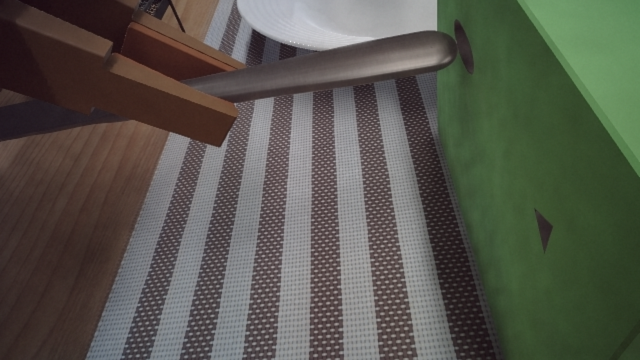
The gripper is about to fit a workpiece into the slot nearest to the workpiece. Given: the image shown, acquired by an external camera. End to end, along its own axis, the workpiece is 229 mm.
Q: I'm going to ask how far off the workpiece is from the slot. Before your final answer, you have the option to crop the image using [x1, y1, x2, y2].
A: [200, 0, 550, 350]
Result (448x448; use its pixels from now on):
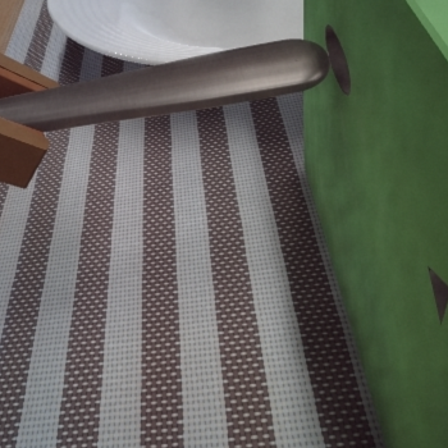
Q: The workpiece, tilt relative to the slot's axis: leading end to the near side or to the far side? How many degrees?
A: Far side, 1.0°
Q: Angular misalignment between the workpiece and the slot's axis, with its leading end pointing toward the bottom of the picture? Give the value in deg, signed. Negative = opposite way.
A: -0.1
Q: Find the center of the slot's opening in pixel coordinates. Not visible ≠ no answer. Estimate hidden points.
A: [336, 58]
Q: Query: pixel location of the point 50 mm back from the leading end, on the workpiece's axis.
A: [110, 97]
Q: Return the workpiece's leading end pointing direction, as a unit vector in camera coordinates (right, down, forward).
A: [0.98, -0.15, -0.12]
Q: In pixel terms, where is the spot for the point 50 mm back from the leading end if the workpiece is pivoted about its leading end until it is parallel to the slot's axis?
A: [111, 96]
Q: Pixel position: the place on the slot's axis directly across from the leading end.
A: [328, 60]
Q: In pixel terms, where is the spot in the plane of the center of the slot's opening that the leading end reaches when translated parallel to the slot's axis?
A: [337, 56]
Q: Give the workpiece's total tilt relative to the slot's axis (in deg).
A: 1.0°
